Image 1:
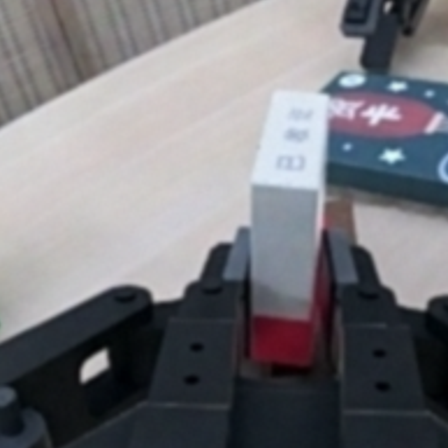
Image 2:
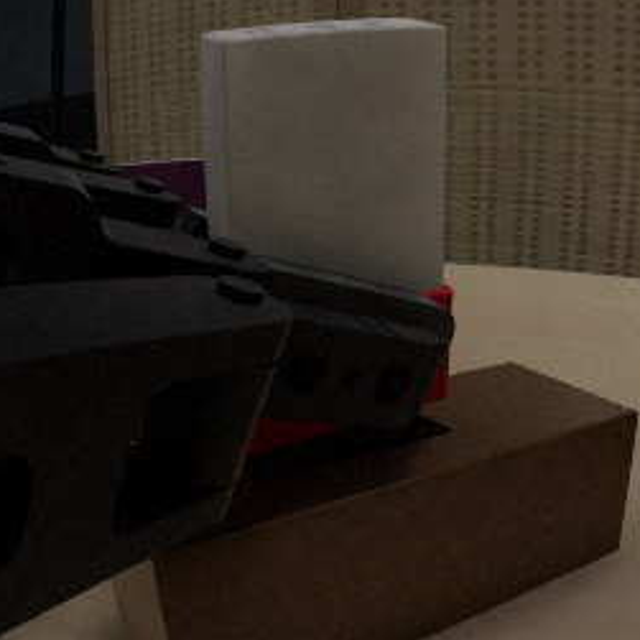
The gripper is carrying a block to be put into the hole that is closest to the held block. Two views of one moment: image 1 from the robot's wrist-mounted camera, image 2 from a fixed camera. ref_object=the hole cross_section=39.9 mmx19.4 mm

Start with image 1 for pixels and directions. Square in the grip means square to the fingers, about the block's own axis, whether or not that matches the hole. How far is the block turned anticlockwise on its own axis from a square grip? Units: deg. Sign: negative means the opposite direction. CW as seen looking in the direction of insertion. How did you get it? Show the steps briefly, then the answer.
Across its leading end, its midline runs from [258, 304] to [316, 311]
Square in the fingers, that would run from [258, 306] to [317, 308]
So it's rolled about 6° clockwise
Answer: -6

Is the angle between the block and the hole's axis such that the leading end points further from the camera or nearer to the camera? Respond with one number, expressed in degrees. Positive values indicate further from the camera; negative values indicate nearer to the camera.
10

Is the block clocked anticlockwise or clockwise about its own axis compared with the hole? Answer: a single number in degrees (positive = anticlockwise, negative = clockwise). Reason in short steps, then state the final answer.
Across its leading end, its midline runs from [258, 304] to [316, 311]
Matched to the hole, that would run from [258, 307] to [317, 308]
So it's rolled about 7° clockwise
Answer: -7

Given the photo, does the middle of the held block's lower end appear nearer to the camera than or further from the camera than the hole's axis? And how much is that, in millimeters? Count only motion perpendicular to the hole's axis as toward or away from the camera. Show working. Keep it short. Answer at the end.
Image 1: leading end at [287, 307], hole at [294, 323]
Image 2: leading end at [332, 400], hole at [335, 438]
Let g be the gap along the axis, d the offset away from image 1's camera, and s the offset to the right in image 1
s ≈ -0.9 mm
In image 1 it looks 5.0 mm out along the axis: 0.66 g + 0.75 d = 5.0
In image 2 it looks 6.8 mm out along the axis: 0.92 g + 0.26 d - 0.29 s = 6.8
Solving: g = 7.0 mm, d = 0.5 mm
Answer: 0.5 mm further

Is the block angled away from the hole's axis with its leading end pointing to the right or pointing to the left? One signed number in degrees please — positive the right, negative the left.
-10

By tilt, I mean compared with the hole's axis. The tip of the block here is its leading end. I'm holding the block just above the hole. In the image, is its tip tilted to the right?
No
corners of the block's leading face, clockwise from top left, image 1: [268, 256], [322, 262], [310, 366], [247, 358]
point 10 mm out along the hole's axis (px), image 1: [289, 301]
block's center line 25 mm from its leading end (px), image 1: [289, 254]
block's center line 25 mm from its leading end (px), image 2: [327, 273]
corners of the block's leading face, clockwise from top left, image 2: [218, 403], [403, 354], [449, 398], [248, 457]
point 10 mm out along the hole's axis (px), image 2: [333, 386]
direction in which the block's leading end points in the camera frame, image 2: [-0.04, 0.77, 0.64]
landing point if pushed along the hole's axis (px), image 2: [334, 435]
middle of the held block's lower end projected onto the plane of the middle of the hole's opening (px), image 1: [291, 322]

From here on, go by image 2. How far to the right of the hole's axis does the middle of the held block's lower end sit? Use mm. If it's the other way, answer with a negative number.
-0.2
